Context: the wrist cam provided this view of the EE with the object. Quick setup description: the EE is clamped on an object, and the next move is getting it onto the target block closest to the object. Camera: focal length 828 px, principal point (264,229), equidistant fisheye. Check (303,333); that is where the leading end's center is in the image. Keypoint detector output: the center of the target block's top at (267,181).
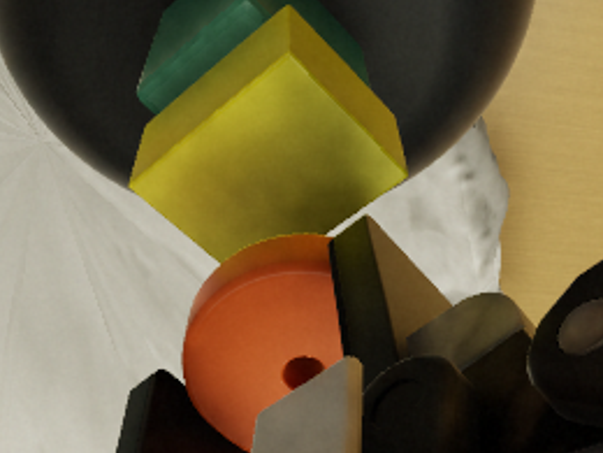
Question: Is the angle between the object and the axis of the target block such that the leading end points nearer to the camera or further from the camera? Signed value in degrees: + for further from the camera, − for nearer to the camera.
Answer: +10
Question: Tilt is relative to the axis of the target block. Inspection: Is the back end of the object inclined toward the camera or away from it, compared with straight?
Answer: The back end is inclined 10° toward the camera.
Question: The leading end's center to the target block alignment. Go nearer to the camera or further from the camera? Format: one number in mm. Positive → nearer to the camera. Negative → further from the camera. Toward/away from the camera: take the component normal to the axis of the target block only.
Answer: +17
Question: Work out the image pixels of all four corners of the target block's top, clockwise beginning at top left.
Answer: (124,187), (289,50), (412,177), (249,291)
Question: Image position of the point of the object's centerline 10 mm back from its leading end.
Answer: (304,371)
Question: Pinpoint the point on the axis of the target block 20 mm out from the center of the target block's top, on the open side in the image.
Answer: (264,259)
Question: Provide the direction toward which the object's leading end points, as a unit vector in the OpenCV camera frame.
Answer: [0.03, -0.44, 0.90]
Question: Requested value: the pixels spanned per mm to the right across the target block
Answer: 6.2
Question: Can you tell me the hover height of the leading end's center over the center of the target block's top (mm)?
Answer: 17 mm
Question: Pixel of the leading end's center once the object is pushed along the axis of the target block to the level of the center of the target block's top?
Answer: (301,263)
